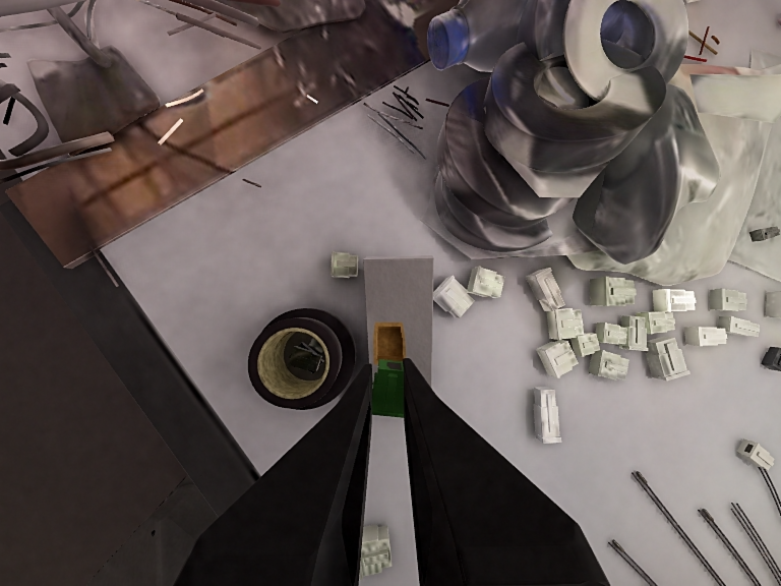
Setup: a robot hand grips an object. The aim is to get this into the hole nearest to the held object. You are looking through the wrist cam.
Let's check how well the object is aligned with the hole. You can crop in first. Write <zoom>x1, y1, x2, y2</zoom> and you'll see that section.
<zoom>320, 300, 430, 410</zoom>
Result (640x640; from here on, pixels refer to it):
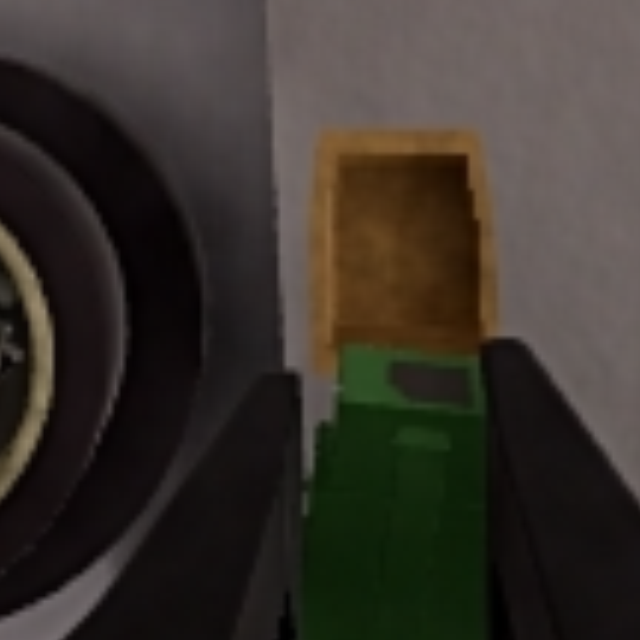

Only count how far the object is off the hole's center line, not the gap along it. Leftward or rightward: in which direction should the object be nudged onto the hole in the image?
Leftward

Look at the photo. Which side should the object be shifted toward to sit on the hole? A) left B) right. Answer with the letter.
A

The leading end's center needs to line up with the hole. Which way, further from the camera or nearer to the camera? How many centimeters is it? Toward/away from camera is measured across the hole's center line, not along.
0.06 cm further

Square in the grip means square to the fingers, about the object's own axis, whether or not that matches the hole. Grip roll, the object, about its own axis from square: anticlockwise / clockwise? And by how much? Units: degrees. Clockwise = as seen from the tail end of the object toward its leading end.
7.8 degrees clockwise

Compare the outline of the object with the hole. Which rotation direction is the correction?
Counterclockwise

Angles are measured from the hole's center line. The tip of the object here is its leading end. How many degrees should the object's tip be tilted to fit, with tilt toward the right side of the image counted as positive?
5.3°

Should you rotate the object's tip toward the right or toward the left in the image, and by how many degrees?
Toward the right, 5.3°

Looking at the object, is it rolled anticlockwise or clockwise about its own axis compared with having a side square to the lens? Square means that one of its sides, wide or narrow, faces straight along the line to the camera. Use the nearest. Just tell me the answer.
clockwise
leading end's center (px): (405,471)
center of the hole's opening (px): (402,256)
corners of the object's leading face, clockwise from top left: (328,337), (518,357), (478,598), (297,580)
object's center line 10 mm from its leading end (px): (407,559)
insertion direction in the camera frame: [0.08, -0.26, 0.96]
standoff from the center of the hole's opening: 3.59 cm
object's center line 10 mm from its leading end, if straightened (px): (393,556)
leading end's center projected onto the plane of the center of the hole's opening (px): (434,256)
